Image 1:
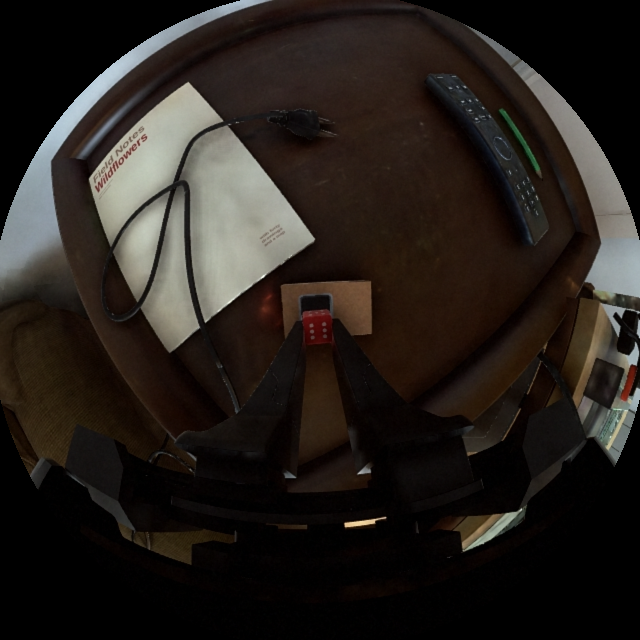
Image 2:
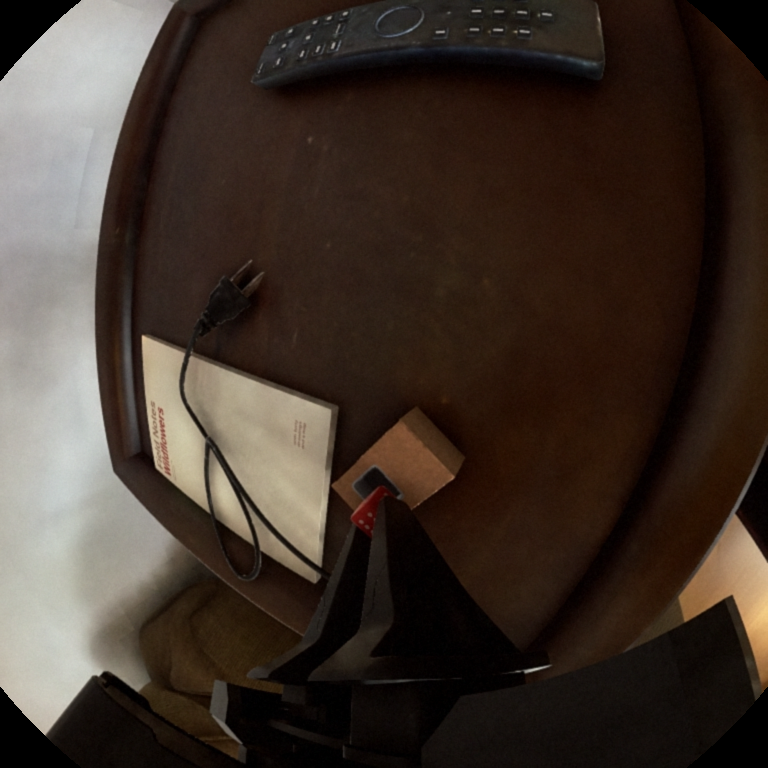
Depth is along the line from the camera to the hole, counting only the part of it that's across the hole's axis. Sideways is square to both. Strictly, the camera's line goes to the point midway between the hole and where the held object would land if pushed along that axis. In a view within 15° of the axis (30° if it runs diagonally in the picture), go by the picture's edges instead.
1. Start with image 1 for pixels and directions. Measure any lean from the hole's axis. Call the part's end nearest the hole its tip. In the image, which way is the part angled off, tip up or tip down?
Tip up
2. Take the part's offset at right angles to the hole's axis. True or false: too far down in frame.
True
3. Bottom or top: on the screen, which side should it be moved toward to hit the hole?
top
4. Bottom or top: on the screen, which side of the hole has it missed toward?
bottom
